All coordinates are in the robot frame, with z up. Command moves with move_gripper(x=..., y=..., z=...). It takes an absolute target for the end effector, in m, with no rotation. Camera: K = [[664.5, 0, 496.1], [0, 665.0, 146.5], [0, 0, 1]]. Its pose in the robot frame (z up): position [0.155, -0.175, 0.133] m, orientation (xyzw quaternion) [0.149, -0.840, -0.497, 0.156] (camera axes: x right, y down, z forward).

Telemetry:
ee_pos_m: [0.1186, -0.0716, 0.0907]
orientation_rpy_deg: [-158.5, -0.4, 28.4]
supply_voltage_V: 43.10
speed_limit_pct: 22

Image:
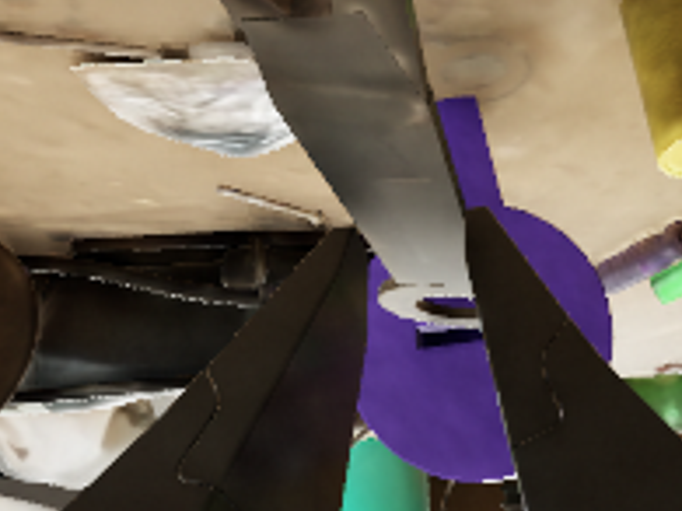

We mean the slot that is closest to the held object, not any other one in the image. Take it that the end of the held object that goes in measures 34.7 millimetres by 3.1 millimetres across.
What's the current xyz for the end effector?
[0.1186, -0.0716, 0.0907]
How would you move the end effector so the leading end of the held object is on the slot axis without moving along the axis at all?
move_gripper(x=0.1197, y=-0.0710, z=0.0863)
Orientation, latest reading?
[-158.5, -0.4, 28.4]
